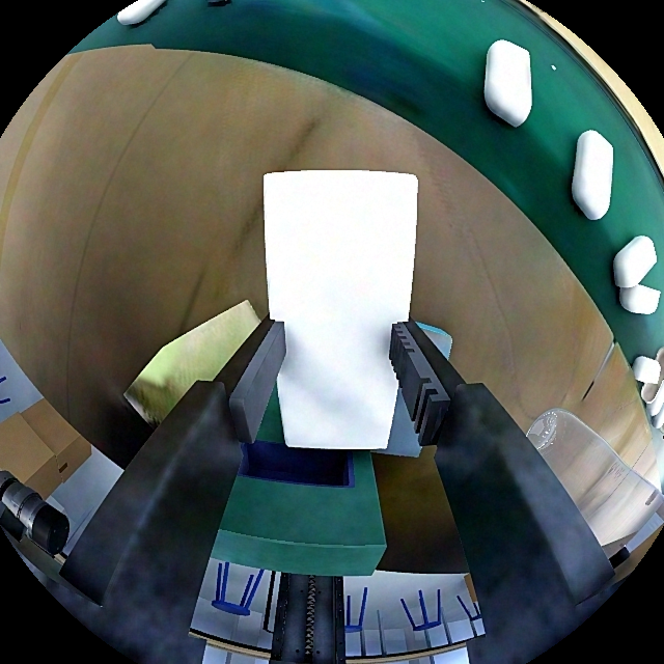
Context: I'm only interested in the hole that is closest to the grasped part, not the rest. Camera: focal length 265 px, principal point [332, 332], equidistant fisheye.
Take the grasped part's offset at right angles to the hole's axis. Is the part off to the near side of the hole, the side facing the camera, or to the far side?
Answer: far

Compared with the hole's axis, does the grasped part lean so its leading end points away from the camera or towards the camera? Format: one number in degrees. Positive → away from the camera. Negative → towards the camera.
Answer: 7.1

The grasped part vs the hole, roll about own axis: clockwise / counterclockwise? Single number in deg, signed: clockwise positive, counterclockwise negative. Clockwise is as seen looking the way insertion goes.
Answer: 0.6

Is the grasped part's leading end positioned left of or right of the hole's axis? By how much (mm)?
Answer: right, 18.7 mm

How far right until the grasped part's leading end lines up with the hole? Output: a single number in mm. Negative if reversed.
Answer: -18.7

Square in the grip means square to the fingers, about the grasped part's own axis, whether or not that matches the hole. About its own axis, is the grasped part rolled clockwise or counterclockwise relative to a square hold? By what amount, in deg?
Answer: clockwise, 0.2°

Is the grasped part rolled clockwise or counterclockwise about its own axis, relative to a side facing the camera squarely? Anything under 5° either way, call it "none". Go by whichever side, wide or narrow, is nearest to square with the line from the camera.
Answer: none
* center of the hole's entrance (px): [292, 462]
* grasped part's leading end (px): [336, 435]
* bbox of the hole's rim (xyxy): [231, 439, 349, 485]
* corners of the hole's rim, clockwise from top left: [246, 439], [347, 450], [349, 485], [231, 472]
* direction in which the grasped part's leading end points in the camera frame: [0.00, 0.92, 0.38]
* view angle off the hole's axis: 45.9°
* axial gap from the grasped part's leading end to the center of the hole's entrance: 8.2 mm
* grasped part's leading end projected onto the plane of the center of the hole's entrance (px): [334, 448]
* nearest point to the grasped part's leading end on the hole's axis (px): [292, 449]
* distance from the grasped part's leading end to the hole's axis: 22.2 mm
